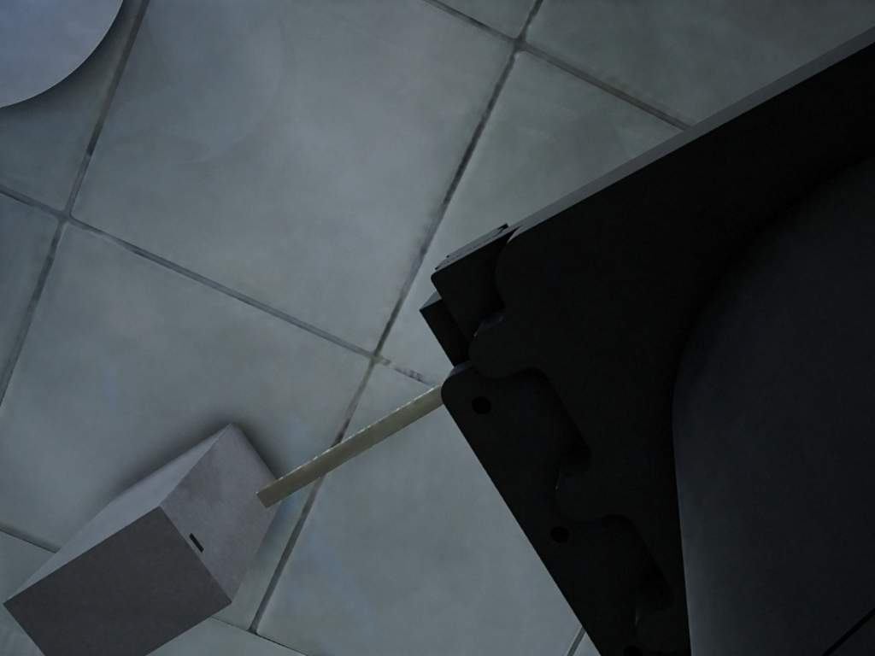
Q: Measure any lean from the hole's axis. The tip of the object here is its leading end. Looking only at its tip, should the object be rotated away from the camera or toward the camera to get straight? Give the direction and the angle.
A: Away from the camera, 2°
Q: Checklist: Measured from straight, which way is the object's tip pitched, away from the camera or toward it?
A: The tip is pitched 2° toward the camera.
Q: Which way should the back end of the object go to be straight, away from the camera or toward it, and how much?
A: Toward the camera, 2 degrees.
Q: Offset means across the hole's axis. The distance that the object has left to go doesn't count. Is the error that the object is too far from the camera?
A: Yes
